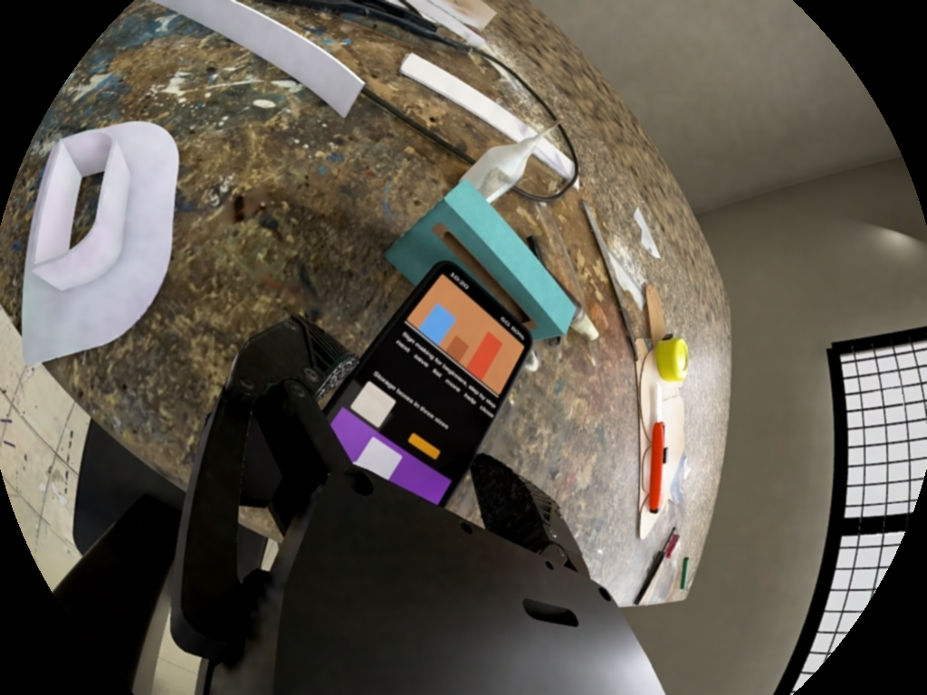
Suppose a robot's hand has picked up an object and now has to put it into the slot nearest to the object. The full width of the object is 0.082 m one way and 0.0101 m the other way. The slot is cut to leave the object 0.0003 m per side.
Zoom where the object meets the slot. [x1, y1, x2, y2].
[260, 170, 630, 540]
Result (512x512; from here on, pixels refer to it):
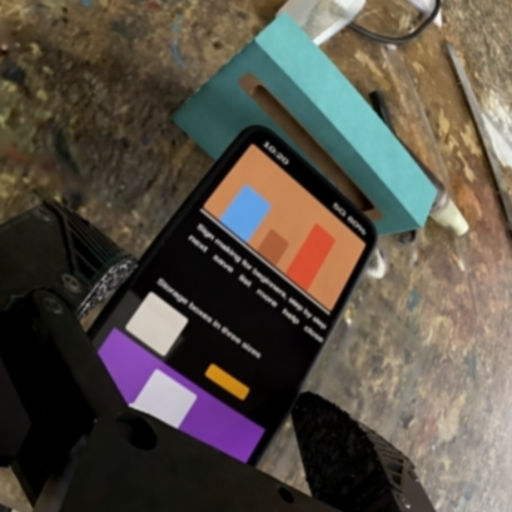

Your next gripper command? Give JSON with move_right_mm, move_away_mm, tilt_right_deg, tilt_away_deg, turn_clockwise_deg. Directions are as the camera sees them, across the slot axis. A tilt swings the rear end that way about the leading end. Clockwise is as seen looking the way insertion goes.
{"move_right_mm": -8.0, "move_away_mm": -1.6, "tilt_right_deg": 0, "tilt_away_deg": 0, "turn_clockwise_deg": 8}

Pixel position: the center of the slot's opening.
[315, 151]

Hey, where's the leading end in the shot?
[319, 178]

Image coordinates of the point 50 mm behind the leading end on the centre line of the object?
[264, 263]

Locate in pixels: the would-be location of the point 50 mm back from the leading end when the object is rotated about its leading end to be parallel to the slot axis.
[265, 263]

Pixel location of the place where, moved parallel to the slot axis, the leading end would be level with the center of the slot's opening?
[328, 162]
